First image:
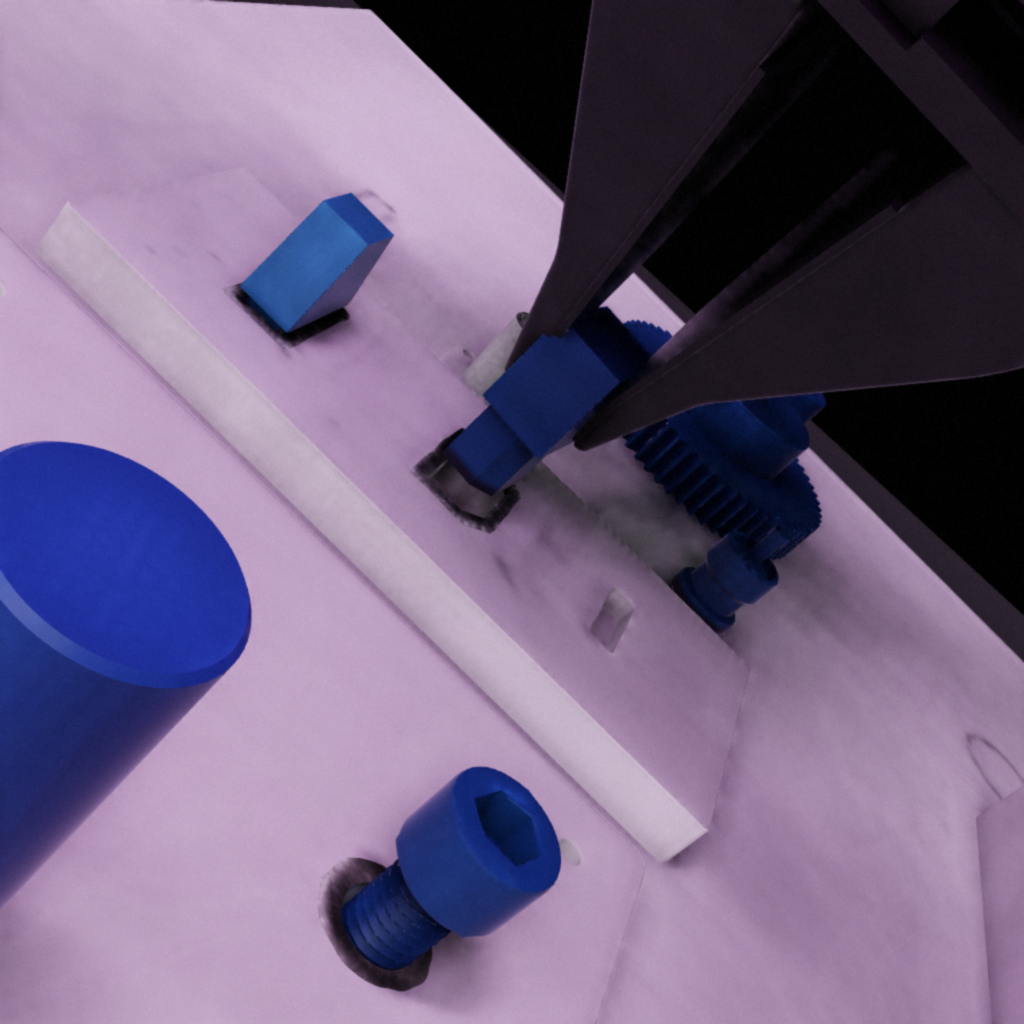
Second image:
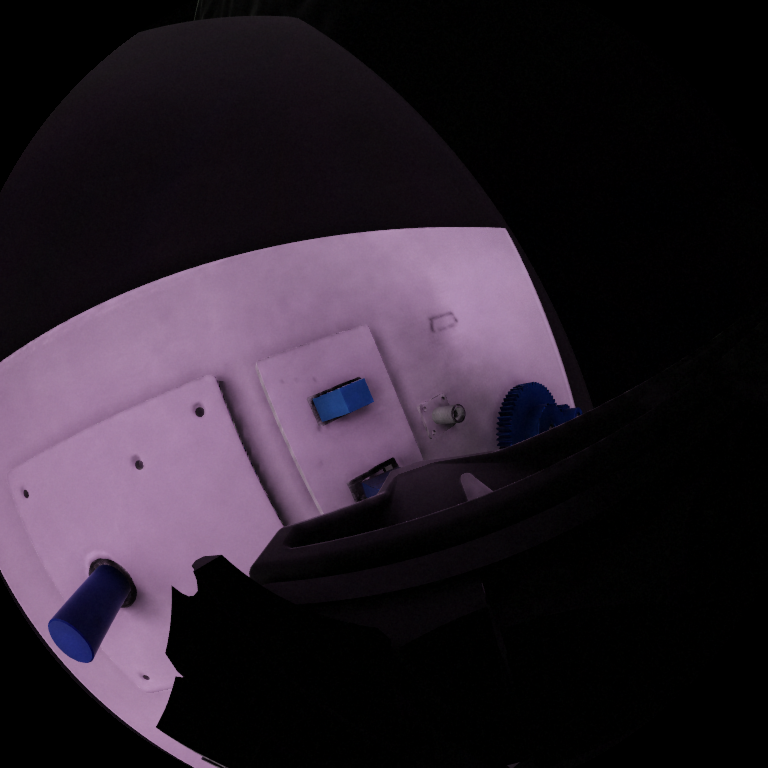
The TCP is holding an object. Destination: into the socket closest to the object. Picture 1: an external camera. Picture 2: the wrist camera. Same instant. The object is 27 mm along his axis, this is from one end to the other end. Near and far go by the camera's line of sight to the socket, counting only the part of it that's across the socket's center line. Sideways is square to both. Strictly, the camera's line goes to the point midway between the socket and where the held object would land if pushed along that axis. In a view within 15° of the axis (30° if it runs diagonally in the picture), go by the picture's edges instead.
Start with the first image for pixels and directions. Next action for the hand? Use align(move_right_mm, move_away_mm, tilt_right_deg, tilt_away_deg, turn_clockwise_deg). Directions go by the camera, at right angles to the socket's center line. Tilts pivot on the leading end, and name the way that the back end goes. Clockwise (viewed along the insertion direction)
align(0.3, -0.5, -1, -2, 0)
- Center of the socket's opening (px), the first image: (472, 481)
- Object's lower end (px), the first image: (485, 465)
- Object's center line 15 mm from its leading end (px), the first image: (555, 398)
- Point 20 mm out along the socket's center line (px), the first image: (562, 389)
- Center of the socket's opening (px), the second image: (378, 484)
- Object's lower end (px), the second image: (382, 484)
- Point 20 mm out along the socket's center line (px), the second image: (403, 493)
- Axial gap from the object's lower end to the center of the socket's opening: 3.0 mm
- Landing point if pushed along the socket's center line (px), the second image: (378, 483)
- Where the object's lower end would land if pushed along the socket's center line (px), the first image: (472, 479)
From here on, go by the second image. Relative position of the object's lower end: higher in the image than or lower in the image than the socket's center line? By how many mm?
Higher, 0.5 mm
